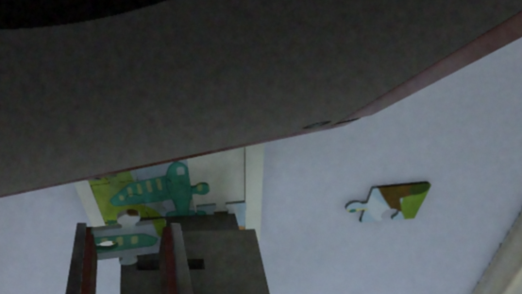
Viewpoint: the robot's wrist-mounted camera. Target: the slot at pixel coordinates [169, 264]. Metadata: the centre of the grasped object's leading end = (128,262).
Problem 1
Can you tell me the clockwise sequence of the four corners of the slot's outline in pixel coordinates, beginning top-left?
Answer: (135,260), (203,258), (204,269), (135,270)
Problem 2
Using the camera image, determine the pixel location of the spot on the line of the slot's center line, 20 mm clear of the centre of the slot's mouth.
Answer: (168,248)
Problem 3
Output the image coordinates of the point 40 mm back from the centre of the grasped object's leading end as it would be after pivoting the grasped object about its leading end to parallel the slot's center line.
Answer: (114,225)
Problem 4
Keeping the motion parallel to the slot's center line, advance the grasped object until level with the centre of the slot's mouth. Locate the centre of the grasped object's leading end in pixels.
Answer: (128,264)
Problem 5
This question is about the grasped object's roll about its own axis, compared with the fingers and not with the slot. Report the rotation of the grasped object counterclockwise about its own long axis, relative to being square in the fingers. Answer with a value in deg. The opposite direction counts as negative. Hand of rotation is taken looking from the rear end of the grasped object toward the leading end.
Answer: 8
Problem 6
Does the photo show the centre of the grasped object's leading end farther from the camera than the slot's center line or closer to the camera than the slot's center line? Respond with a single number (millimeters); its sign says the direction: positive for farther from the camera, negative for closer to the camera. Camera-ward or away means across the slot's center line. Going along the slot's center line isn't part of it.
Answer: 4
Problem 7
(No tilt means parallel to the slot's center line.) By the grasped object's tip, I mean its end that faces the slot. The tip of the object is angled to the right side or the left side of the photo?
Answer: It is angled to the left side.
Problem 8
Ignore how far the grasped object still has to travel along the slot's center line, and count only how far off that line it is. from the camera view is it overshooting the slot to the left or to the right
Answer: to the left
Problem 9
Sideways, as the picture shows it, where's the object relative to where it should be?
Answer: Too far left
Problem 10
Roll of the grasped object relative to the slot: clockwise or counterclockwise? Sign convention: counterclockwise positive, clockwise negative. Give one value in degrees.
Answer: 9
